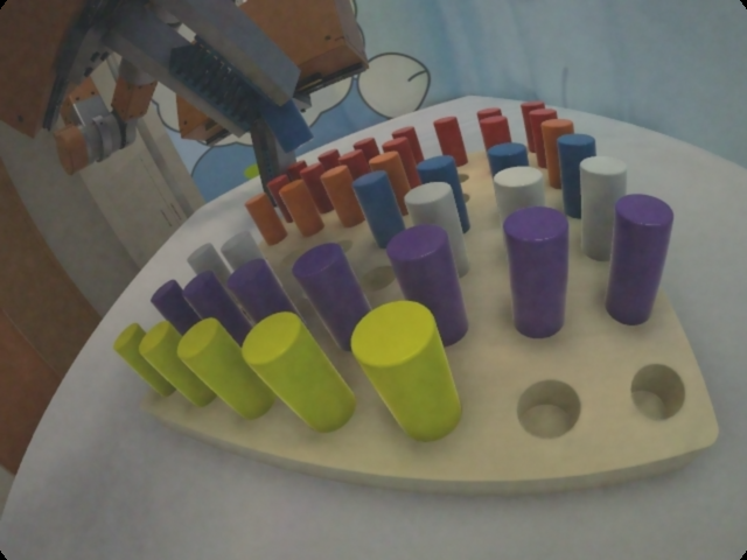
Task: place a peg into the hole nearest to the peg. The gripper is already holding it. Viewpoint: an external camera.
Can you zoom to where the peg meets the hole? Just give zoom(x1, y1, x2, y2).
zoom(210, 90, 440, 320)
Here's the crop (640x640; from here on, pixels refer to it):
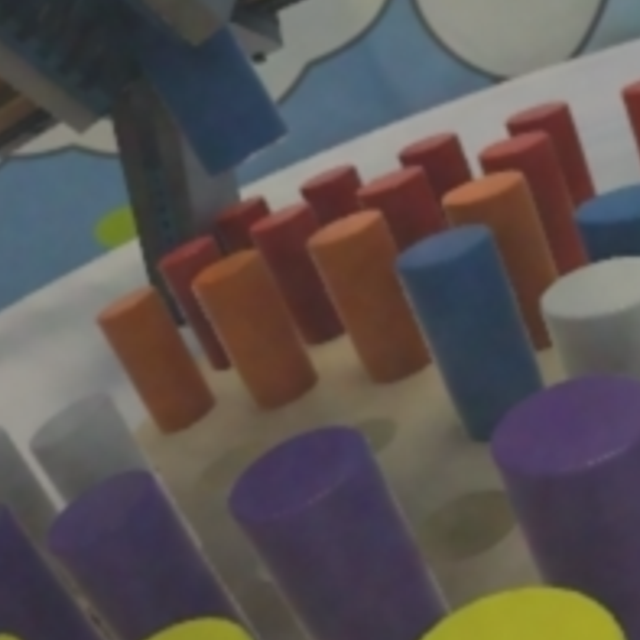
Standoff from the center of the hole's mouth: 48.5 mm
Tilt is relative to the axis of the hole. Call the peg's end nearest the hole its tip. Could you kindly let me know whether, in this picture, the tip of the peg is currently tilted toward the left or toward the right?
The tip is tilted toward the right.
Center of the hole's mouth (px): (356, 442)
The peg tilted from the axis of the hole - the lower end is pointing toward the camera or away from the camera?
Toward
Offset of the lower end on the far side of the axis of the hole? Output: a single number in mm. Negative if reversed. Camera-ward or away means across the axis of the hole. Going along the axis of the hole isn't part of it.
6.6
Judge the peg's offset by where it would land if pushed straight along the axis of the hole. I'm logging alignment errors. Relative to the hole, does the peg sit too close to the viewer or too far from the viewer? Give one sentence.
It sits too far from the viewer.
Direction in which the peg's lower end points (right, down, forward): [0.46, 0.77, 0.43]
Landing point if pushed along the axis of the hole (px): (372, 415)
